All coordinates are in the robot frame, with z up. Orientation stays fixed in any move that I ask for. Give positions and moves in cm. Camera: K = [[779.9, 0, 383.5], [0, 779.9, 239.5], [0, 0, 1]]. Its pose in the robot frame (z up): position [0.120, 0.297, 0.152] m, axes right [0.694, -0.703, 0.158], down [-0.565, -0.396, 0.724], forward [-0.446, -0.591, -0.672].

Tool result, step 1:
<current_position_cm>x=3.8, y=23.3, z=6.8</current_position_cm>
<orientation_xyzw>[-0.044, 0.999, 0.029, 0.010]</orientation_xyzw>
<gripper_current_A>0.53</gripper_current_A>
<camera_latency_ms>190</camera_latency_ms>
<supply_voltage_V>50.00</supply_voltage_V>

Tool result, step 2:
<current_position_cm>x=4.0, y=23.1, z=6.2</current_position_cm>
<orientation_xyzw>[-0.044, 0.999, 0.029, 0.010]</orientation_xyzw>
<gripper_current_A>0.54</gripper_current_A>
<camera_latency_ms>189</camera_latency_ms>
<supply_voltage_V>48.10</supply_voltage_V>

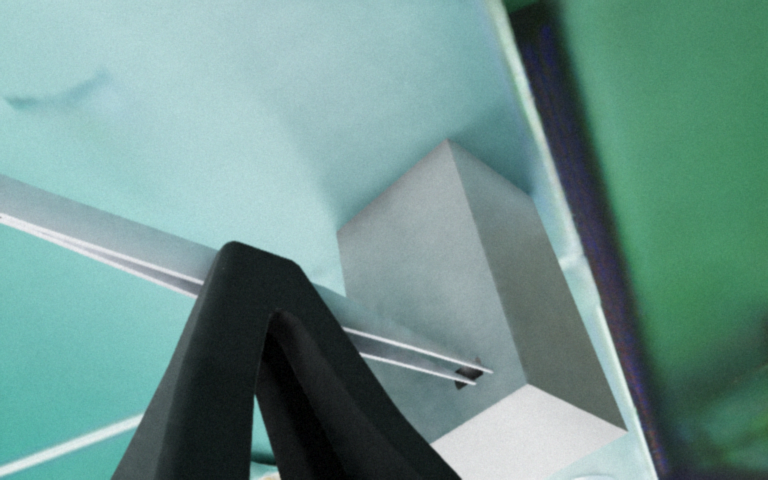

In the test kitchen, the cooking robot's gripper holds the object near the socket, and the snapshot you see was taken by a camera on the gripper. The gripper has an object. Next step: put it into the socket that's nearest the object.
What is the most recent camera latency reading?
189 ms

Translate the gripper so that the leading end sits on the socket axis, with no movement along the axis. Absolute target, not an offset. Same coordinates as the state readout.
x=3.5, y=23.1, z=5.7
